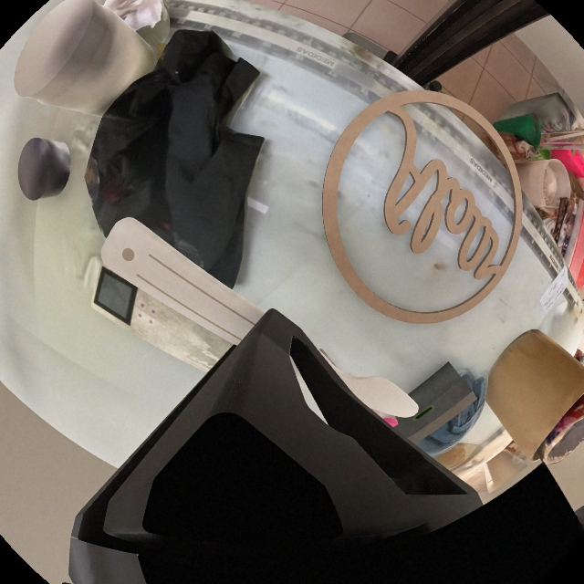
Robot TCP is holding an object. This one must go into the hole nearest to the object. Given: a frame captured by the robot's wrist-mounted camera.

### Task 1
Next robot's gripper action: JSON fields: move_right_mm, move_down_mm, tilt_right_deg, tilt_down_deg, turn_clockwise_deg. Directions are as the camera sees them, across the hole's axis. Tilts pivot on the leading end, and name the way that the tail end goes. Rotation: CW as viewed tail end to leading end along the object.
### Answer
{"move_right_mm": -2.8, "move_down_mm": -9.2, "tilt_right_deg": 1, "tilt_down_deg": -1, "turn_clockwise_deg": 6}
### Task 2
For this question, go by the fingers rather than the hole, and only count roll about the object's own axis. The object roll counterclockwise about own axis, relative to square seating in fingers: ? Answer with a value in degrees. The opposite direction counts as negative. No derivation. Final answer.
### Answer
6
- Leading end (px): (415, 413)
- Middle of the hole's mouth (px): (423, 413)
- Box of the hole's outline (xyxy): [415, 406, 432, 419]
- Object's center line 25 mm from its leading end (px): (401, 406)
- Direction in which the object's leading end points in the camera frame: [0.70, 0.53, 0.49]
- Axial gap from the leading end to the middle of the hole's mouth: 34.4 mm
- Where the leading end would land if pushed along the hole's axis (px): (429, 421)
